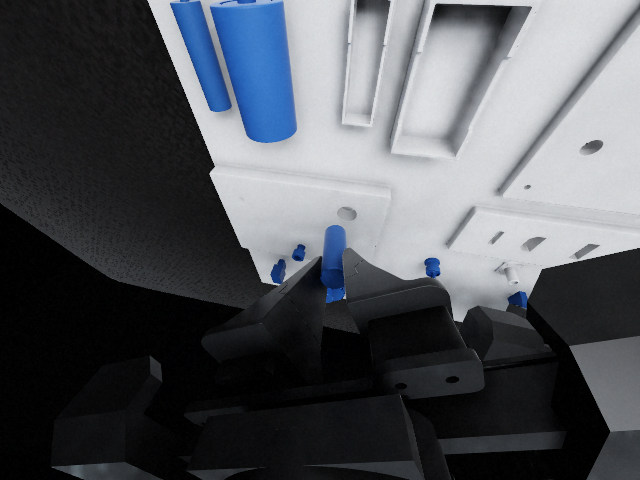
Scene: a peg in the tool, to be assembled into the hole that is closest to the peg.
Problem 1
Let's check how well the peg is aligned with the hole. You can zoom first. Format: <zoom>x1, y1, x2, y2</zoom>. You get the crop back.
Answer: <zoom>250, 150, 400, 300</zoom>
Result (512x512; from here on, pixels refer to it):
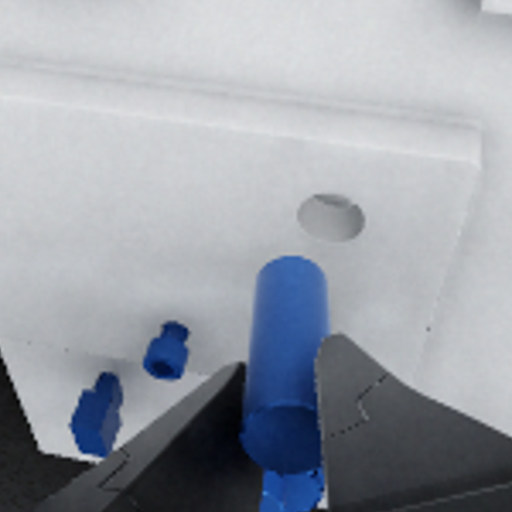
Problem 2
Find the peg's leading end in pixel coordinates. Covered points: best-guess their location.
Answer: [291, 287]
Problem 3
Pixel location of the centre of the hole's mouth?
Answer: [330, 219]
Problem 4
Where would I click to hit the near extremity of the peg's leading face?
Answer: [296, 254]
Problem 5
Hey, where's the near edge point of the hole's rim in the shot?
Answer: [336, 194]
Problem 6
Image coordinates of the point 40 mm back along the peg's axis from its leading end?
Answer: [289, 404]
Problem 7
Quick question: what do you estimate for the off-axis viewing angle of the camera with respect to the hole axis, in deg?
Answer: 45°
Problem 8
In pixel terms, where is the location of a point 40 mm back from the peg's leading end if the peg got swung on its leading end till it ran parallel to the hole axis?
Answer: [255, 448]
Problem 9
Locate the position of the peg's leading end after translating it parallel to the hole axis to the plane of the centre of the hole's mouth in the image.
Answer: [313, 190]
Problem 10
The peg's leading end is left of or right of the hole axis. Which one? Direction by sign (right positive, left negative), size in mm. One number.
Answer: -5.6
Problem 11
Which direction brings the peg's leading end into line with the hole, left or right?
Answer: Right
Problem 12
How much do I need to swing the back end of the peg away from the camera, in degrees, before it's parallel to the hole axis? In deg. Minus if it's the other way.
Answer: 20
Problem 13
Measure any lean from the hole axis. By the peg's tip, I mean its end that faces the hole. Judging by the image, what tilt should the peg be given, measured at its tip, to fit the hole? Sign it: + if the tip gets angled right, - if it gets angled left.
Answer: 6°
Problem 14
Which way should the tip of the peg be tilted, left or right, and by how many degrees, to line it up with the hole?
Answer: Right, 6 degrees
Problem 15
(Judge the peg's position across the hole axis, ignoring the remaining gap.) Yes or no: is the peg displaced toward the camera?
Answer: Yes
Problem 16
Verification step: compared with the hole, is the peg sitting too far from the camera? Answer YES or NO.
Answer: NO
